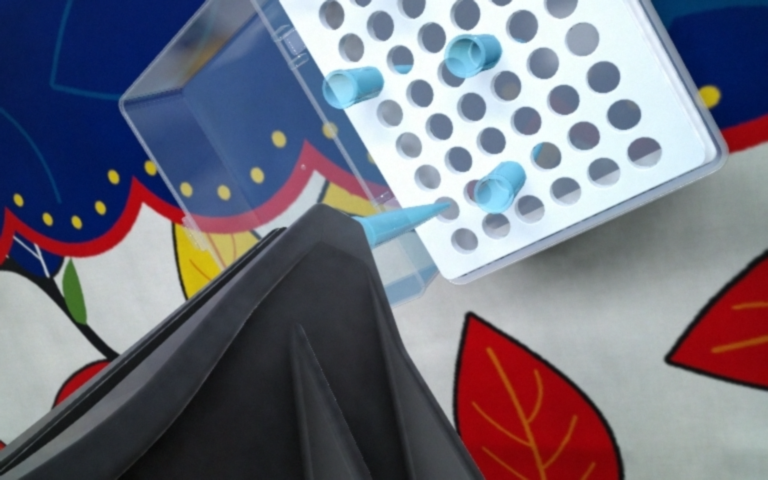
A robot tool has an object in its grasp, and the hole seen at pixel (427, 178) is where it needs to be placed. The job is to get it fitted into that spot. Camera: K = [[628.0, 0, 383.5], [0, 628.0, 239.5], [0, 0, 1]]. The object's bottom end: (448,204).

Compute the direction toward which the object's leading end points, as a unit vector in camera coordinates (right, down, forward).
[0.45, -0.18, 0.87]
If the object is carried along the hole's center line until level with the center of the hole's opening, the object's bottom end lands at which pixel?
(450,202)
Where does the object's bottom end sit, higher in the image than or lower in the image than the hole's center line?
lower
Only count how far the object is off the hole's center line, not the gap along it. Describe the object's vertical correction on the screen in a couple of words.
Move it up
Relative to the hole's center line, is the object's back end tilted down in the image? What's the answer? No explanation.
no
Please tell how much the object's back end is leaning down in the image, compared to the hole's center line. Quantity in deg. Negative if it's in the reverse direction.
-8
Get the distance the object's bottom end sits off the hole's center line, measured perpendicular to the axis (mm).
9.5 mm
